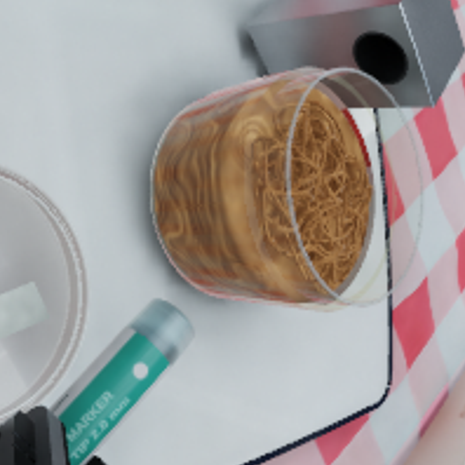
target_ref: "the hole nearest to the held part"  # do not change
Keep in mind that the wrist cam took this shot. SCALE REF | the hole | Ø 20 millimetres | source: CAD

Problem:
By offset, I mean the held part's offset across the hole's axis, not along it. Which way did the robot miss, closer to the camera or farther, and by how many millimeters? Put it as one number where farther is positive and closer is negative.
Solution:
+7 mm
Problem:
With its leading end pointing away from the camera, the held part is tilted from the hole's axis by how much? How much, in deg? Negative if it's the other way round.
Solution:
-3.7
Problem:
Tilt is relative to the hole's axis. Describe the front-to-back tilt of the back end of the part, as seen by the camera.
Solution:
Leaning away from the camera
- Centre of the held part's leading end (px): [175, 315]
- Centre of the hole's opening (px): [380, 58]
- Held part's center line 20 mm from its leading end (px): [126, 371]
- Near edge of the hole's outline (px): [392, 41]
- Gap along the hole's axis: 127 mm
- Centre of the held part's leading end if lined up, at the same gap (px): [182, 307]
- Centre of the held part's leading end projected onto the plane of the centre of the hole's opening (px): [371, 70]
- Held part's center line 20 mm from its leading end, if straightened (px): [127, 371]
